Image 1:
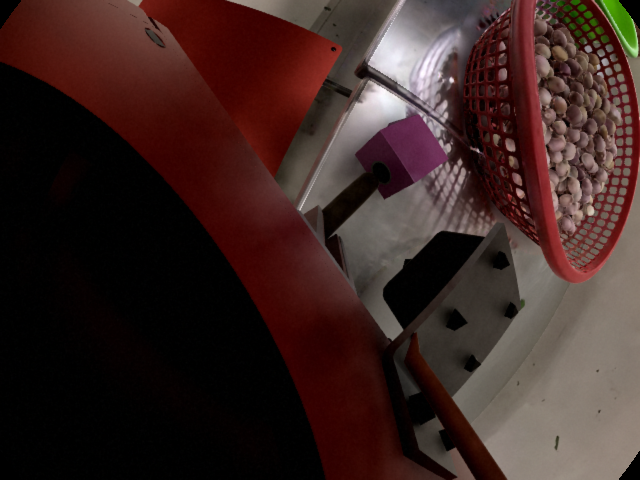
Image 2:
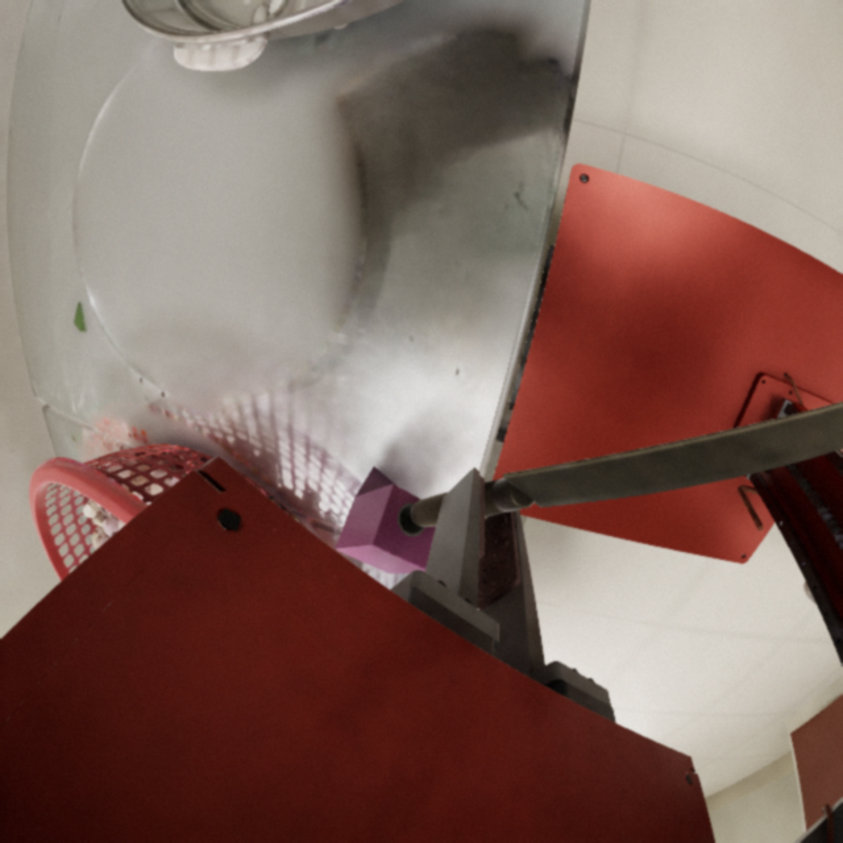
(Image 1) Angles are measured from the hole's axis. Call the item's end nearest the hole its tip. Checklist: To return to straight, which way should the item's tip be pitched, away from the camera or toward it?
The tip should be pitched 7° toward the camera.
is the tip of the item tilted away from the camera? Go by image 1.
yes
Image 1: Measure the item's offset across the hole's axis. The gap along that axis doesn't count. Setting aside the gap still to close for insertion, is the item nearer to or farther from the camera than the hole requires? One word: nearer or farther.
farther
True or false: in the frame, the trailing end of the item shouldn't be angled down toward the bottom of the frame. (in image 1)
True
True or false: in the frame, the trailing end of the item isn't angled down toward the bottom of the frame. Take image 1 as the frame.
False
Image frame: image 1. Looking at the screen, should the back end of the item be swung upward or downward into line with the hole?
upward
